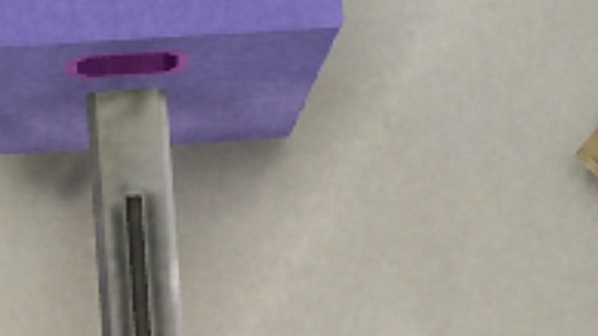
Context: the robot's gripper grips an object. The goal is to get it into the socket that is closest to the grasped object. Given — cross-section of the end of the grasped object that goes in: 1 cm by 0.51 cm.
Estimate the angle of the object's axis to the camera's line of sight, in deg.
76
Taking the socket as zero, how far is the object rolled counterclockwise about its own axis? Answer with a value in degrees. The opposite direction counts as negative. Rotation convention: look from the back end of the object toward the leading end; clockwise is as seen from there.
0
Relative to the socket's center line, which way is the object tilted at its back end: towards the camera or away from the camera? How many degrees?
3° away
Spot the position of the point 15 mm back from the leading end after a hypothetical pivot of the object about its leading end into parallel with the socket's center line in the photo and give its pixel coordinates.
(134, 212)
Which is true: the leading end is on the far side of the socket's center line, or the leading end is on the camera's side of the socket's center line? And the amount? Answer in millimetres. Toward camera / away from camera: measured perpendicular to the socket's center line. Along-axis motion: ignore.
2 mm to the camera's side
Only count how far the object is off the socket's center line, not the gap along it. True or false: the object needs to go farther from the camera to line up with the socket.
True
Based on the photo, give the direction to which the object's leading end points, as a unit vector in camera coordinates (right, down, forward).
[-0.07, -1.00, 0.03]
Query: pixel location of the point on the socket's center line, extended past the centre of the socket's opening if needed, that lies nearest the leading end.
(130, 98)
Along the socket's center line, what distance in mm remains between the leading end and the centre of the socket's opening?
4 mm
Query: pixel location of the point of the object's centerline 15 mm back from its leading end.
(133, 213)
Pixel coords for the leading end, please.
(125, 94)
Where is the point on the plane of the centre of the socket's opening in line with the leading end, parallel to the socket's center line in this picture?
(123, 60)
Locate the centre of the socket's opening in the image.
(127, 64)
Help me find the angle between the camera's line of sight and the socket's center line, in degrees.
73
